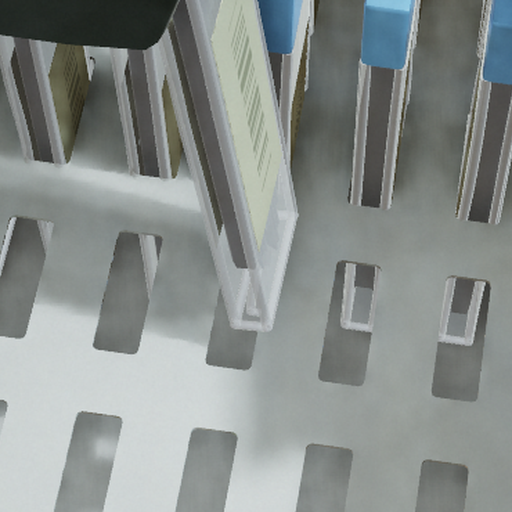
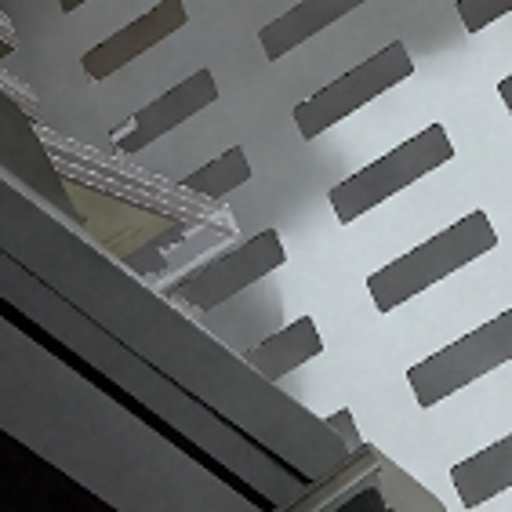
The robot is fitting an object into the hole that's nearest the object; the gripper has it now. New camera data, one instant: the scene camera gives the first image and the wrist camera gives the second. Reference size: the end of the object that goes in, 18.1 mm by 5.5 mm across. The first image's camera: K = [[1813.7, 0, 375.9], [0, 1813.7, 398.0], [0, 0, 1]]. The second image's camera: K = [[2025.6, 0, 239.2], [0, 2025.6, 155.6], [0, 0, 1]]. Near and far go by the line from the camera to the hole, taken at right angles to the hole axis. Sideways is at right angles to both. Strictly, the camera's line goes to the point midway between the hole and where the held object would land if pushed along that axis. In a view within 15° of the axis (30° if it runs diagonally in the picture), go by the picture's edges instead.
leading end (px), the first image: (265, 271)
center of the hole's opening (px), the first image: (239, 306)
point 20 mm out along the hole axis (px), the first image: (235, 220)
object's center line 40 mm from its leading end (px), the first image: (216, 52)
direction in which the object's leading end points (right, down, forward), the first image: [0.08, 0.51, 0.86]
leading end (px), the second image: (183, 256)
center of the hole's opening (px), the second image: (226, 277)
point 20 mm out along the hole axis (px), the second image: (145, 226)
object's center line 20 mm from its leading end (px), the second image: (99, 225)
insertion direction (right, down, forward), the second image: [0.50, 0.36, 0.79]
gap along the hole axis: 5.2 mm
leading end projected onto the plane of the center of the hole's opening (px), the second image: (204, 268)
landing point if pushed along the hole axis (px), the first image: (265, 292)
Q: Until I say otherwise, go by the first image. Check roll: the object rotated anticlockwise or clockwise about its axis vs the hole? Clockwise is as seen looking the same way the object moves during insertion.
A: clockwise
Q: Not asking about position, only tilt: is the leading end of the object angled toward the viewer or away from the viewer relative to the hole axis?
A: toward
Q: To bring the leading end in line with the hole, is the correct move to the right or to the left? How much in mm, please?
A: left, 3.4 mm
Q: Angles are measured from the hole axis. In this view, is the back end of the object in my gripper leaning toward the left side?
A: Yes
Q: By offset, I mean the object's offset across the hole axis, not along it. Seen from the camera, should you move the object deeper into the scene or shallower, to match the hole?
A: Shallower
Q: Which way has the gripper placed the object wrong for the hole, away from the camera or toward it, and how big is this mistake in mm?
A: Away from the camera, 1.9 mm.
